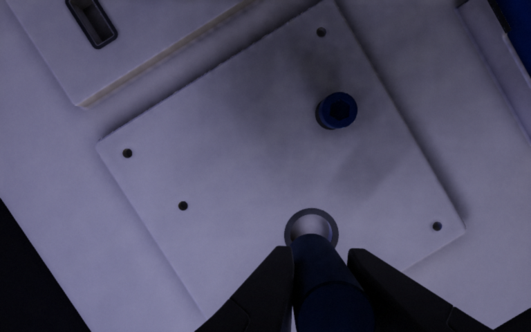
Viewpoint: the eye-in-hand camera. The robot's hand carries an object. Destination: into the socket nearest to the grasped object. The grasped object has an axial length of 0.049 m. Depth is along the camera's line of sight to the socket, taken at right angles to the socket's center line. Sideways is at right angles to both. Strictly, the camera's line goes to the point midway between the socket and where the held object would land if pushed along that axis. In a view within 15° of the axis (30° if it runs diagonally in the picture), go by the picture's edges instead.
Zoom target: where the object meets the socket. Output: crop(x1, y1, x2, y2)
crop(210, 142, 400, 332)
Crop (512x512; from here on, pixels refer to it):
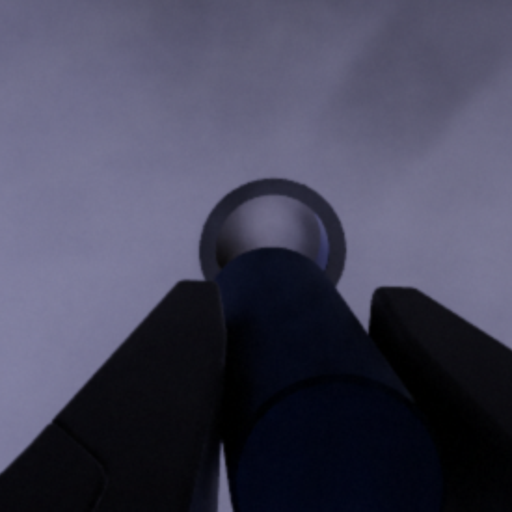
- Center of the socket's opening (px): (272, 251)
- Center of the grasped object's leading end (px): (271, 313)
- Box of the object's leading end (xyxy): [204, 246, 338, 380]
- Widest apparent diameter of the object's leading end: 135 px
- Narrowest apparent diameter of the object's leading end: 133 px
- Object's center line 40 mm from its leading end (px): (321, 438)
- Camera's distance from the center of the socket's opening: 16.3 cm
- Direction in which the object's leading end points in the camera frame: [0.01, -0.02, 1.00]
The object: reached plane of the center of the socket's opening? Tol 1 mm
No
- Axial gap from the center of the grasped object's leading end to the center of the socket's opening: 32.4 mm
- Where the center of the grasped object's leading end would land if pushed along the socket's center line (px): (243, 246)
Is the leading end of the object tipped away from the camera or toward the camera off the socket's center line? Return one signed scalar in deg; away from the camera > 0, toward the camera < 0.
3
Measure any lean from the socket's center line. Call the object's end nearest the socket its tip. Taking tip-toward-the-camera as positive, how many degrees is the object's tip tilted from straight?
-3 degrees
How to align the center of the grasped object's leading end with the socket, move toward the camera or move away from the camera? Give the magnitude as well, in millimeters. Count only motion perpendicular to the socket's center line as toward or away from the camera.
Away, 2.5 mm
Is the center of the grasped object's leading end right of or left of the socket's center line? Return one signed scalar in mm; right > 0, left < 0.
-3.7
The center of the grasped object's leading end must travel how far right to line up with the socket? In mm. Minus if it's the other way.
3.7
